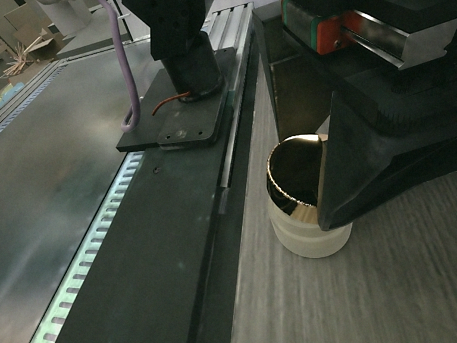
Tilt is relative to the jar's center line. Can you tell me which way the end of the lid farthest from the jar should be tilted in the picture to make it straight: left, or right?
Left

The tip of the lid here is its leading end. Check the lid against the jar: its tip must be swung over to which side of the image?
Right

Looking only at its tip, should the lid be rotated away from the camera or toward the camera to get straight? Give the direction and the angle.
Away from the camera, 4.9°

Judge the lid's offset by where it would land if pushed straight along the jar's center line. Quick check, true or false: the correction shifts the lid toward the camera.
True

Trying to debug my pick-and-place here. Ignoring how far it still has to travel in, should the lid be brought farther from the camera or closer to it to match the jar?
Closer

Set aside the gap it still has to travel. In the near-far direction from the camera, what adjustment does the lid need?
Move it nearer the camera.

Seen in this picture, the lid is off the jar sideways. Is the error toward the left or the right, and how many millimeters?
Toward the right, 3.4 mm

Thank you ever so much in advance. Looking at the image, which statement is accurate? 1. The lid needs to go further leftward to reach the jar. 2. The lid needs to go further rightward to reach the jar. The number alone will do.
1
